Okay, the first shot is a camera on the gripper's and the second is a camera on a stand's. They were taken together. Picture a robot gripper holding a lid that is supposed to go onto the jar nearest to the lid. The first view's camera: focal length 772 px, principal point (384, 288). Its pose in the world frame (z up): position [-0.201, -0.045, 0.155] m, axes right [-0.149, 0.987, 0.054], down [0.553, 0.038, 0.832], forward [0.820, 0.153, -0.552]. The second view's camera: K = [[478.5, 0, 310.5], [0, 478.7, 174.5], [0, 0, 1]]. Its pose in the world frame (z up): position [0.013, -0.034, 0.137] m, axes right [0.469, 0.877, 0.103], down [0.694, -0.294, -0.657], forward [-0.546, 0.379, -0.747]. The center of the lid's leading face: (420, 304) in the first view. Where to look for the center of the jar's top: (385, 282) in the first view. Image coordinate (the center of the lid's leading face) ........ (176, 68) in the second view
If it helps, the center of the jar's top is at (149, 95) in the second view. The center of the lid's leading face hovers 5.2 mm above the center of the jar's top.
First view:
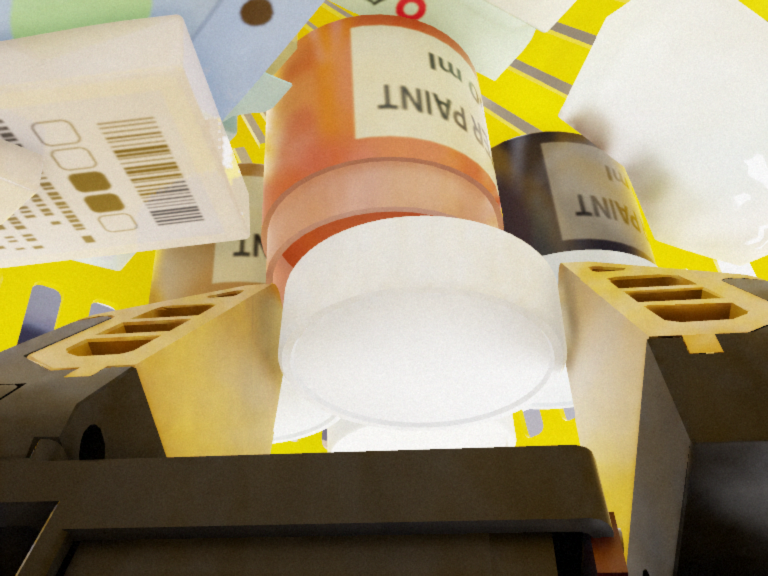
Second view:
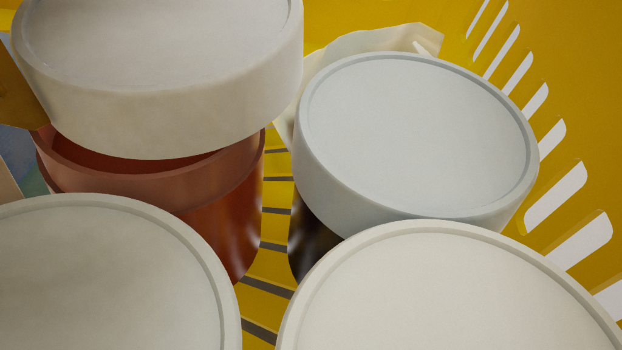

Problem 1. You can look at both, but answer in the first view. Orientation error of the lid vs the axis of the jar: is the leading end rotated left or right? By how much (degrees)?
Right, 4°
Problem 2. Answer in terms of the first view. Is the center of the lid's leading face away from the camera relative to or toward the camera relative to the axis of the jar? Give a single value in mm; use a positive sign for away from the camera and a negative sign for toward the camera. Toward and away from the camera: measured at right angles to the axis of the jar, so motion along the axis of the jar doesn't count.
1
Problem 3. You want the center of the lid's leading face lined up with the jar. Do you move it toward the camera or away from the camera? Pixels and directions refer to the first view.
Toward
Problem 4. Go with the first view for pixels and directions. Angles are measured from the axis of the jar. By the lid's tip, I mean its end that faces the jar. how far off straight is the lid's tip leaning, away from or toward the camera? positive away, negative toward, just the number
+3°
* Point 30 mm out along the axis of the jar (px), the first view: (394, 419)
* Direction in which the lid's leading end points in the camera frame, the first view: [0.02, -0.81, 0.59]
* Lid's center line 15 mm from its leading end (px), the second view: (161, 3)
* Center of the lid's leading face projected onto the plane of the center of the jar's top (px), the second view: (179, 87)
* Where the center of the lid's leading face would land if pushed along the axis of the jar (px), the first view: (418, 283)
